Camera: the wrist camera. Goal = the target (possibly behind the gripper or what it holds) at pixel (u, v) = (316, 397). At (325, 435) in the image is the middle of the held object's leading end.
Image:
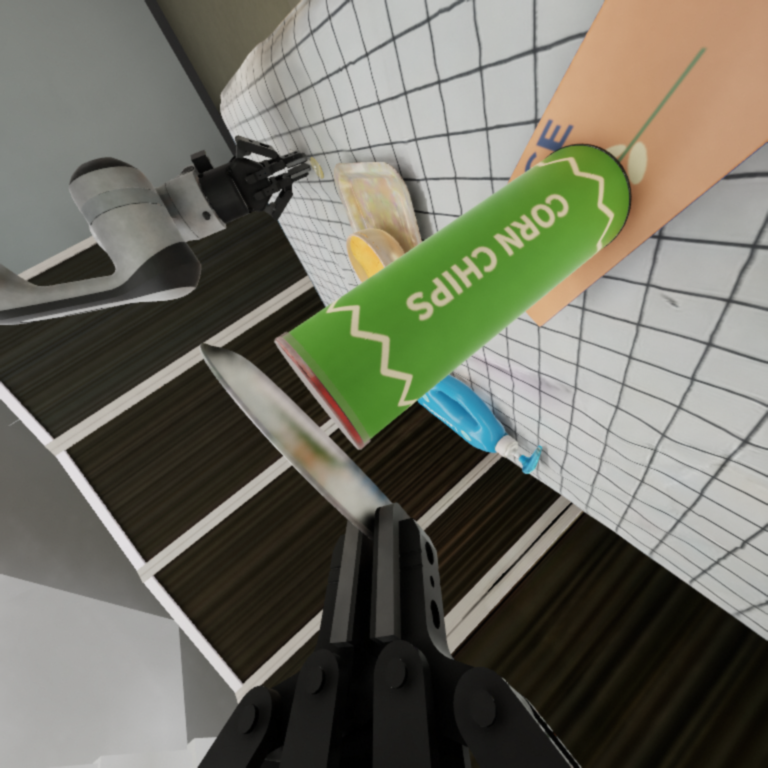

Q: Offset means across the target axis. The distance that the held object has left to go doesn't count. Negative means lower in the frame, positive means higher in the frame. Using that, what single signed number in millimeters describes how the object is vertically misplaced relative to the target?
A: -18.0 mm
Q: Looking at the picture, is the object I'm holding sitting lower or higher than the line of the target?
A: lower
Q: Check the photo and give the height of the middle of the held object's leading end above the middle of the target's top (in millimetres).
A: 8.4
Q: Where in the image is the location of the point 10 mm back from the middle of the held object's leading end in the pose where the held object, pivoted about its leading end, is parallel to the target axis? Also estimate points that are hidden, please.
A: (309, 448)
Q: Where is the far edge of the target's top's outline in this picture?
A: (317, 400)
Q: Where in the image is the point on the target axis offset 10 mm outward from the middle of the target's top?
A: (300, 409)
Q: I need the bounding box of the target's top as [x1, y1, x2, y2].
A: [273, 340, 359, 451]
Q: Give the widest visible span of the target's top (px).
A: 141
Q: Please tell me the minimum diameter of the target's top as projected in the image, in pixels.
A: 5
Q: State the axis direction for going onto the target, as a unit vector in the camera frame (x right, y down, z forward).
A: [0.77, -0.60, 0.22]
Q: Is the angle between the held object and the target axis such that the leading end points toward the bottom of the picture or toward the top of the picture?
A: up
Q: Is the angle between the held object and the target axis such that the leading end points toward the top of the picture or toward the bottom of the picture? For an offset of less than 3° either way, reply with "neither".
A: up
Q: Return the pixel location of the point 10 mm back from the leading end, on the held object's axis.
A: (310, 450)
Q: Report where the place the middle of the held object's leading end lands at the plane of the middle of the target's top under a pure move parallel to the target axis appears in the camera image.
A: (338, 425)
